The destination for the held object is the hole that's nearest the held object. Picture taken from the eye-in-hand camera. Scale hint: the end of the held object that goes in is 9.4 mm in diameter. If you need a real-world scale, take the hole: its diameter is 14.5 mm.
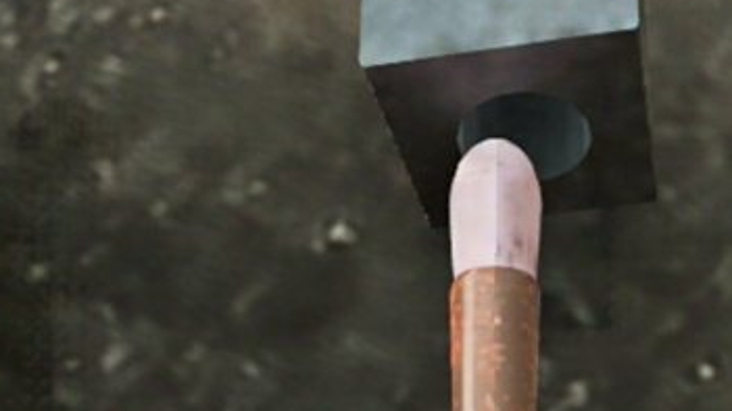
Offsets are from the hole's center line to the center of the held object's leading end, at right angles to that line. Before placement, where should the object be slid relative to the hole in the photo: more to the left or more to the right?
It should be slid more to the right.
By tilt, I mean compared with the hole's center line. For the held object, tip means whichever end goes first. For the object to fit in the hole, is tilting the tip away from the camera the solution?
Yes
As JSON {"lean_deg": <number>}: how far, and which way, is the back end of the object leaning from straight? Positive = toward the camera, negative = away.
{"lean_deg": -10}
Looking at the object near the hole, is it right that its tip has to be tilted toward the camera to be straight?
No
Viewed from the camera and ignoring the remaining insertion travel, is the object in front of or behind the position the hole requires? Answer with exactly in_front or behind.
in_front
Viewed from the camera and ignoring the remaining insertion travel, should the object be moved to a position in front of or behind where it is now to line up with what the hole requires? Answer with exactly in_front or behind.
behind
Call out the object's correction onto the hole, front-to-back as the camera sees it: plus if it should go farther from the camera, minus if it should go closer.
+3.6 mm
